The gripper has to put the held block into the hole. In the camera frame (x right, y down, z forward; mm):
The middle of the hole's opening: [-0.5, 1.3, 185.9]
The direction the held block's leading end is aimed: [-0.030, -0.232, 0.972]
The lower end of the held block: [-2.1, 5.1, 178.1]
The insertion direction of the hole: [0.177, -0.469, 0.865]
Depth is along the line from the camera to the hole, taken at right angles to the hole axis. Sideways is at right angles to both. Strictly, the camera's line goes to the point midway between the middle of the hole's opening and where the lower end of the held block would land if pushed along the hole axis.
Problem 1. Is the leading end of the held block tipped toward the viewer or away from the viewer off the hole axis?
away
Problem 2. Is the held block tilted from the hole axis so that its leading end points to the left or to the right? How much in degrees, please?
left, 6°
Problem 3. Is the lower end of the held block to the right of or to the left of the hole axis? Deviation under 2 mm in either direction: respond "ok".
ok
